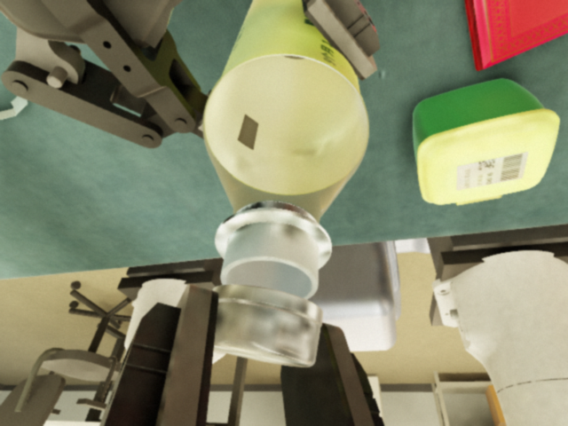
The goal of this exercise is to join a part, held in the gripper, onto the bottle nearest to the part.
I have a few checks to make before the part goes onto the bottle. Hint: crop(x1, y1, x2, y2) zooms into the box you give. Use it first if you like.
crop(160, 220, 350, 410)
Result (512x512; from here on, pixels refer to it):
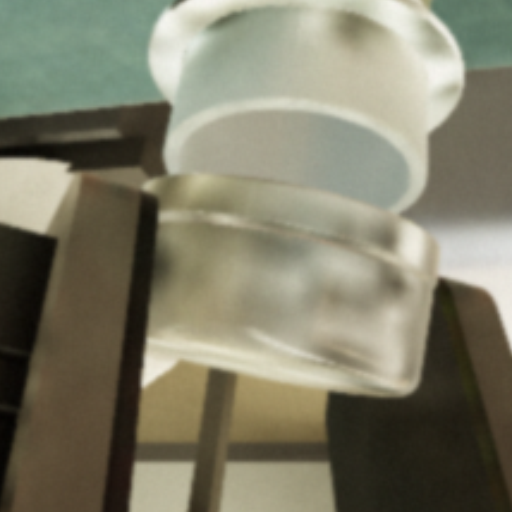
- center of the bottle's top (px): (294, 175)
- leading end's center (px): (289, 223)
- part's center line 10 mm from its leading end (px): (266, 337)
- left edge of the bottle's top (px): (161, 162)
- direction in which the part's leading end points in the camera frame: [0.18, -0.86, 0.48]
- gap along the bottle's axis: 0.40 cm
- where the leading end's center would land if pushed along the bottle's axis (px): (293, 184)
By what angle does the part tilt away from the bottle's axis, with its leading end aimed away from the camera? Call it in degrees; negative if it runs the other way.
-12
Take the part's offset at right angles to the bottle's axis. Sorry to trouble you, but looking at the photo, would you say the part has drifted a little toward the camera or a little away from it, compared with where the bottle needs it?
away
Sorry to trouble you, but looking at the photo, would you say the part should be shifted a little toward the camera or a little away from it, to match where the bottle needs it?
toward
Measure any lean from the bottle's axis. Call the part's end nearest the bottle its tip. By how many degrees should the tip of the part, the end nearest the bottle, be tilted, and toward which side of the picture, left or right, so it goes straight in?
6° to the left
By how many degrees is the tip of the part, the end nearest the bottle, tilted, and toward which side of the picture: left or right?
6° to the right
